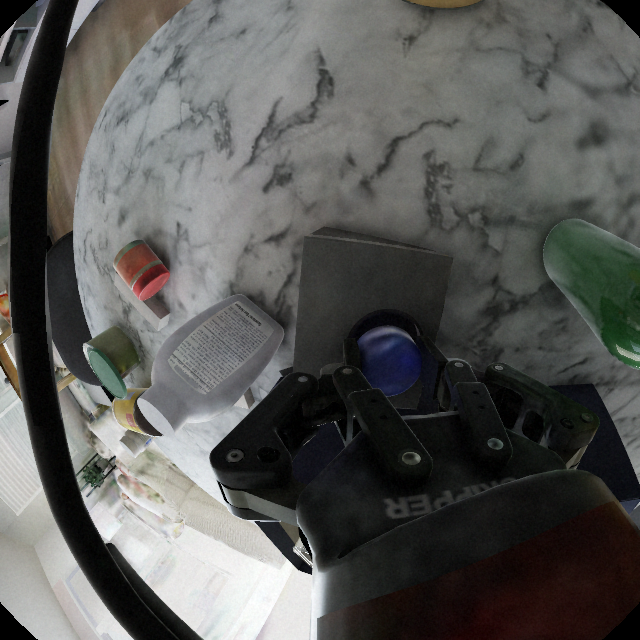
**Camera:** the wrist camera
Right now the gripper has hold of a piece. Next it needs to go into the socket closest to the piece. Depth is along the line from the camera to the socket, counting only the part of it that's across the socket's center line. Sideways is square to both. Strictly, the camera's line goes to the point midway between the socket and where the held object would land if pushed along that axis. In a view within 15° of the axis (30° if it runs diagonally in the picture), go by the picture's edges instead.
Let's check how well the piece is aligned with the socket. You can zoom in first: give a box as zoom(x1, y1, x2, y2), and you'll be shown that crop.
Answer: zoom(320, 310, 450, 440)
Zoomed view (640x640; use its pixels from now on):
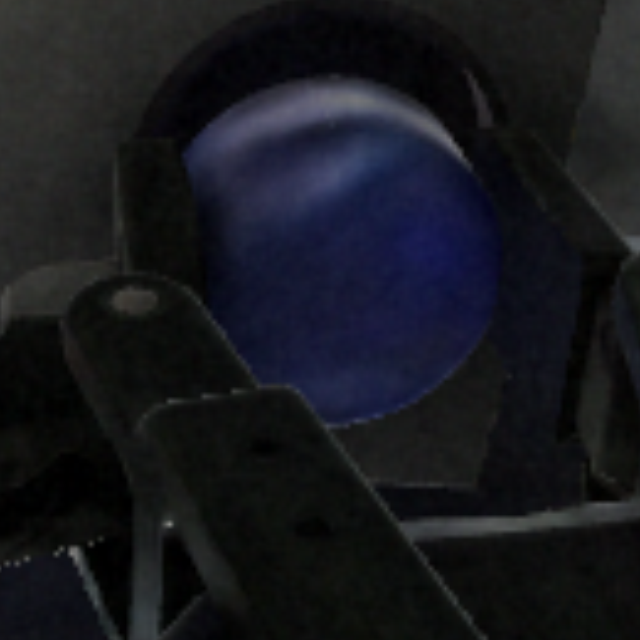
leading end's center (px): (314, 223)
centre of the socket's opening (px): (322, 185)
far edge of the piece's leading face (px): (356, 347)
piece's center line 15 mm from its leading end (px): (337, 288)
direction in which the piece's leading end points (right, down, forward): [0.02, -0.37, 0.93]
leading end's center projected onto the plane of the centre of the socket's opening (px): (311, 213)
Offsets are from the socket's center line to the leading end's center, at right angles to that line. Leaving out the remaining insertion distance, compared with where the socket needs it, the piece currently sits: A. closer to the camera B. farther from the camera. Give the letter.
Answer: B
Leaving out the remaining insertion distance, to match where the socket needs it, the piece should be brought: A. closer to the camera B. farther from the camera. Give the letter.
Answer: A
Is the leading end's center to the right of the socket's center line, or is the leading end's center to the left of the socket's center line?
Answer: left
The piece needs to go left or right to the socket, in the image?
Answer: Right
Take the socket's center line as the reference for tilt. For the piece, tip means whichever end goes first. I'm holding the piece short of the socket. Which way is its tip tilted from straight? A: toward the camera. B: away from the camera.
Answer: A
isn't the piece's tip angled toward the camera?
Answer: yes
